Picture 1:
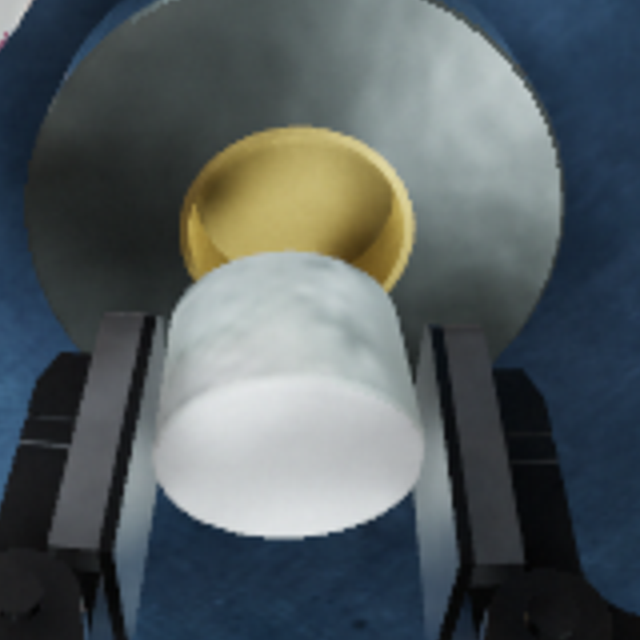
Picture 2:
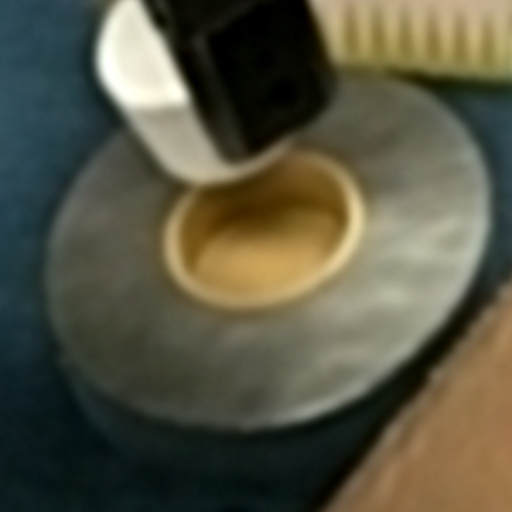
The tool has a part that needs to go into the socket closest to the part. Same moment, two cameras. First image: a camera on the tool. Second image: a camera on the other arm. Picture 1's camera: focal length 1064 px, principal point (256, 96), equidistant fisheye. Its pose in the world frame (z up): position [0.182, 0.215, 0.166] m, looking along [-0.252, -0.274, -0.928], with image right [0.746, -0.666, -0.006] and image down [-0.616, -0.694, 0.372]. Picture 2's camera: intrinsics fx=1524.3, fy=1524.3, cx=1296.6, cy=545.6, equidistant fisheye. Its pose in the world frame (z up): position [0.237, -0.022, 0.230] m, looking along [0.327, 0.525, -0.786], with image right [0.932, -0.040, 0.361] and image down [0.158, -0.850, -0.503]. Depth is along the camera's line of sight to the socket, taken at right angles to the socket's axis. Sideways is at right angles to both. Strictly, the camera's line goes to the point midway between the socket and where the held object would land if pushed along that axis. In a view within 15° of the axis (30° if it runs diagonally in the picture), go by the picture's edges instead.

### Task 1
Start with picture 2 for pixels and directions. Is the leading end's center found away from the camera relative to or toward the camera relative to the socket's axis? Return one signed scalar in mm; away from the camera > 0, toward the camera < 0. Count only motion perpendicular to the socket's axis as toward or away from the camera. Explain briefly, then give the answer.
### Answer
Picture 2: leading end at (234, 107), socket at (262, 224)
Picture 1: leading end at (284, 330), socket at (296, 234)
Let g be the gap along the axis, d the offset away from picture 2's camera, and s the offset to the right in picture 2
s ≈ -0.7 mm
In picture 2 it looks 20.4 mm out along the axis: 0.69 g + 0.72 d = 20.4
In picture 1 it looks -2.5 mm across the axis (right is positive): -0.94 d + 0.35 s = -2.5
Solving: g = 27.1 mm, d = 2.4 mm
Final answer: 2.4

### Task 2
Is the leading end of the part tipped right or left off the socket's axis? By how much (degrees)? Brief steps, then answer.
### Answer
Leading end at (234, 107)
10 mm back along its center line: (215, 70)
If it were straight, that would be at (226, 63)
The difference has a component of 12.2 px left
At about 5.9 px/mm, that's 12.2 / 5.9 = 2.1 mm
Its back end leans asin(2.1 / 10) = 12° that way, so its leading end points right
Final answer: Right, 12°

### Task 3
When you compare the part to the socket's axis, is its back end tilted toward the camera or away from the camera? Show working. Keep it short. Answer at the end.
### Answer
Leading end at (234, 107)
10 mm back along its center line: (215, 70)
If it were straight, that would be at (226, 63)
The difference has a component of 3.1 px toward the camera
At about 3.95 px/mm, that's 3.1 / 3.95 = 0.8 mm
Its back end leans asin(0.8 / 10) = 5° that way, so its leading end points away from the camera
Final answer: Toward
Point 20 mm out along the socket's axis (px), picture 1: (300, 303)
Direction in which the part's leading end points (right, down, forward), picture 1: [-0.01, -0.57, 0.82]
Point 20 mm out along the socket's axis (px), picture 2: (246, 145)
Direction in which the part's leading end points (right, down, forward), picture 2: [-0.23, 0.36, 0.90]
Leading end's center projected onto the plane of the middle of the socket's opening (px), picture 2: (257, 216)
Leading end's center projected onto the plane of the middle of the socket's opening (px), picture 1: (281, 234)

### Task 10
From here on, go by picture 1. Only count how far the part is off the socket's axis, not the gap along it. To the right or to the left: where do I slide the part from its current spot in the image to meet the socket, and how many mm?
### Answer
To the right, 2.5 mm

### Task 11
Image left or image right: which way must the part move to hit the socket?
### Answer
Image right
